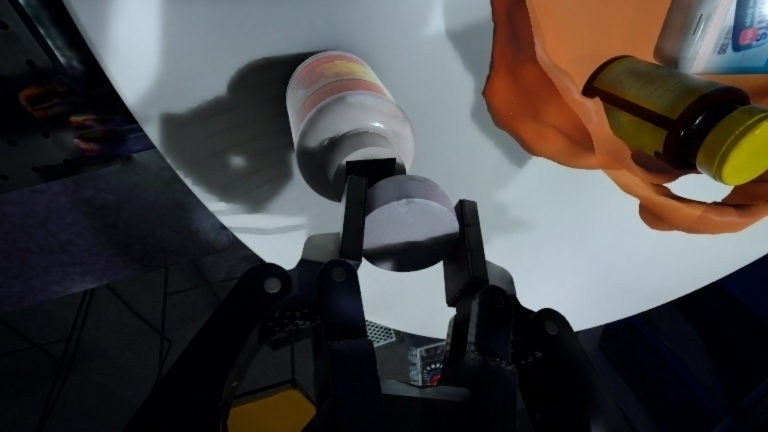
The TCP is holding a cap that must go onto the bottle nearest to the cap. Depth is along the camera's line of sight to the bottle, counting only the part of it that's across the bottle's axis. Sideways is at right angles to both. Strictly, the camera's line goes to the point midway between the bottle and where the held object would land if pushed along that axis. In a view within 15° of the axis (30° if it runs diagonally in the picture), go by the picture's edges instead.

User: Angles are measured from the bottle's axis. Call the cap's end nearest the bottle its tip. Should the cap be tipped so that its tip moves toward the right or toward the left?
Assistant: Its tip should move toward the left.
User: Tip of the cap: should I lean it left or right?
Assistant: Left.
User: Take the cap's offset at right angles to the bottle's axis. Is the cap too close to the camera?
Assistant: No.
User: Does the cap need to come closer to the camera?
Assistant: Yes.
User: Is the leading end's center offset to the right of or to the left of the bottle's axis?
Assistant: Right
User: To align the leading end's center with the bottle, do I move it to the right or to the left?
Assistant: Left
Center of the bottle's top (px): (370, 181)
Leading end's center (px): (403, 210)
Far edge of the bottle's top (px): (383, 207)
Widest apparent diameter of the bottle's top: 76 px
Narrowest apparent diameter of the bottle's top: 62 px
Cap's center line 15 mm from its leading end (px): (407, 236)
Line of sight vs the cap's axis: 42°
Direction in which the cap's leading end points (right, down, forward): [-0.05, -0.67, 0.74]
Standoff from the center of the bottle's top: 14.2 mm
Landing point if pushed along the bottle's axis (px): (394, 191)
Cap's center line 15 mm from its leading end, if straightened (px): (415, 234)
